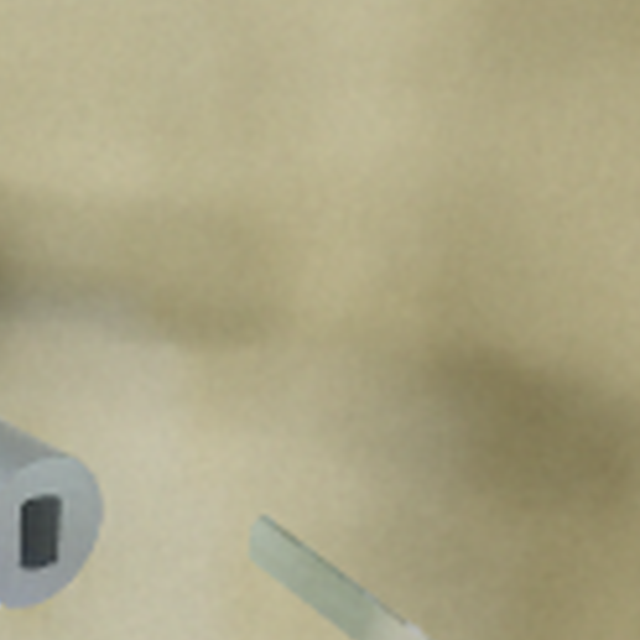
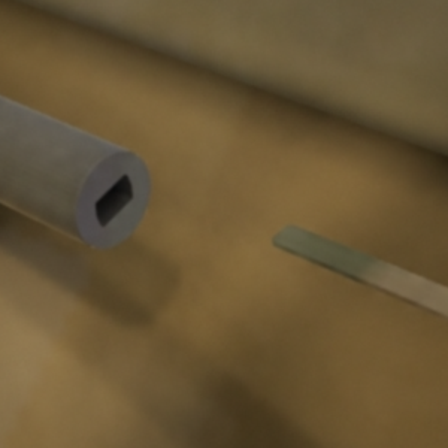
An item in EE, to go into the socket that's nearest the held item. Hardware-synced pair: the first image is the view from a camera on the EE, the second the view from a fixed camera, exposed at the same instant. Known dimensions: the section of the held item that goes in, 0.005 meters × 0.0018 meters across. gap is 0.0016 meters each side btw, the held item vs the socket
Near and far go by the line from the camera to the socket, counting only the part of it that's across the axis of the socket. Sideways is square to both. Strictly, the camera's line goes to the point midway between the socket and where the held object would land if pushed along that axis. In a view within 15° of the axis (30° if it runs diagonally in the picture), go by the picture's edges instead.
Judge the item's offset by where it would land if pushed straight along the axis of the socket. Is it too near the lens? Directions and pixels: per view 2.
No

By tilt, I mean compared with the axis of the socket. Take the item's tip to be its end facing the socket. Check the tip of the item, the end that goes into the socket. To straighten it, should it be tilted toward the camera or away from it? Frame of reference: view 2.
Toward the camera

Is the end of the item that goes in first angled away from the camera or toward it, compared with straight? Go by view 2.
away

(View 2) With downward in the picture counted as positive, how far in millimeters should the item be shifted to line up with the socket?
+5.8 mm

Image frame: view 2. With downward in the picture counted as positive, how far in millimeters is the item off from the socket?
-5.8 mm

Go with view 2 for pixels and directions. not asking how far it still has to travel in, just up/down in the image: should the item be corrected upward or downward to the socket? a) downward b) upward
a
